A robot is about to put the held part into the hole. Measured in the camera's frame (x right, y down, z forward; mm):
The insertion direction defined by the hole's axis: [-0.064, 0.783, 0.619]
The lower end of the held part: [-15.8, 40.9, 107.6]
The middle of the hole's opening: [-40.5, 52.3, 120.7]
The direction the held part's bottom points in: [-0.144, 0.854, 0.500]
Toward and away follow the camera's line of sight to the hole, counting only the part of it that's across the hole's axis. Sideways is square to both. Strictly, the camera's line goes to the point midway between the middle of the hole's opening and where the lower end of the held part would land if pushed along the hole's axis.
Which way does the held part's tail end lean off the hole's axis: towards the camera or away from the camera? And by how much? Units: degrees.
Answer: Away, 6°

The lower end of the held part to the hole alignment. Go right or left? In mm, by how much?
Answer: Left, 21 mm

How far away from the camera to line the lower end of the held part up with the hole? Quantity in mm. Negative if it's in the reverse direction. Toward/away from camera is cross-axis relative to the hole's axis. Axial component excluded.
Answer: 11

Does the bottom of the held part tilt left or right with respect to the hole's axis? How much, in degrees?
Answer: Left, 7°
